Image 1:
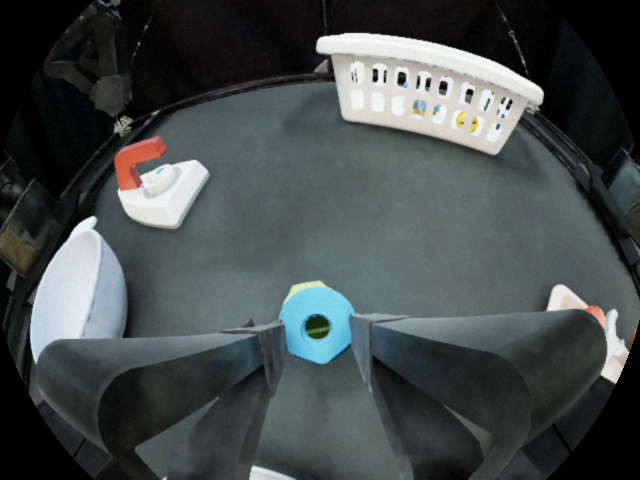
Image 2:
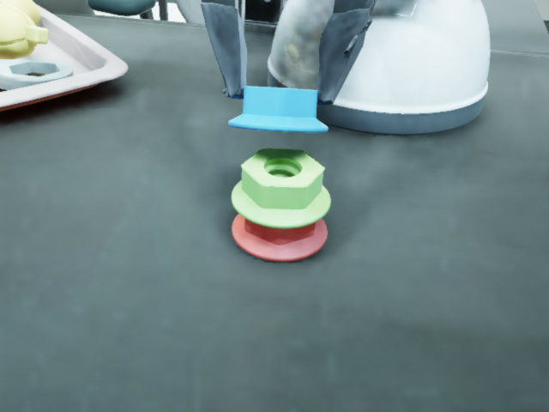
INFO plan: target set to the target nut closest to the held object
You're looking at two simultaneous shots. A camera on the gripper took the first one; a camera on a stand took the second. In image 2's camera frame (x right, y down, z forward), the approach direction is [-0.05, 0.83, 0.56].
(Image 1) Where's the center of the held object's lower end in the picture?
x=317, y=325
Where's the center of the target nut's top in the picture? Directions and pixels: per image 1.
x=310, y=305
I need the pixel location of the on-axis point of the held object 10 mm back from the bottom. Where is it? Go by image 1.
x=317, y=329
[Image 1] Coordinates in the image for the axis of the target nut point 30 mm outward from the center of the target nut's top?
x=302, y=277
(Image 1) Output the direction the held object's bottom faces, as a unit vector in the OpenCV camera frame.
[0.01, 0.23, 0.97]
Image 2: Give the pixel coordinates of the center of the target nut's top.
x=282, y=166
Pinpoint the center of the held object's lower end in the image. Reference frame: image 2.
x=278, y=128
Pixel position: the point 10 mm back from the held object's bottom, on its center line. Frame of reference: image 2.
x=279, y=99
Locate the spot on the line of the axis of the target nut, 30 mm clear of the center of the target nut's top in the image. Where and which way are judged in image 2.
x=288, y=79
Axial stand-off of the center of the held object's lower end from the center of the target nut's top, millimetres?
7 mm
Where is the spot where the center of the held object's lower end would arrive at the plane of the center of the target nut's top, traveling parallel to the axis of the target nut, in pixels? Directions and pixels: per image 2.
x=276, y=148
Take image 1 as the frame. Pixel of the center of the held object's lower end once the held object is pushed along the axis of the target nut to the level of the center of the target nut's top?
x=318, y=329
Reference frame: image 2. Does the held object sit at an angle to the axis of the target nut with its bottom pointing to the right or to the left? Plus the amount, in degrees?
0°
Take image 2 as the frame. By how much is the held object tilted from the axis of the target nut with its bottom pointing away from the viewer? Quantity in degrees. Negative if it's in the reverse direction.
-23
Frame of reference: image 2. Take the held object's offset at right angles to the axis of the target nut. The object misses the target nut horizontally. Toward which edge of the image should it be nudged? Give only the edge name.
right
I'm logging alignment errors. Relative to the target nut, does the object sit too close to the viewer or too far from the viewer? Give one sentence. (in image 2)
It sits too far from the viewer.
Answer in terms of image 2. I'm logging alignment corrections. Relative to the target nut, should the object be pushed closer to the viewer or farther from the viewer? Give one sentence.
It should be pushed closer to the viewer.
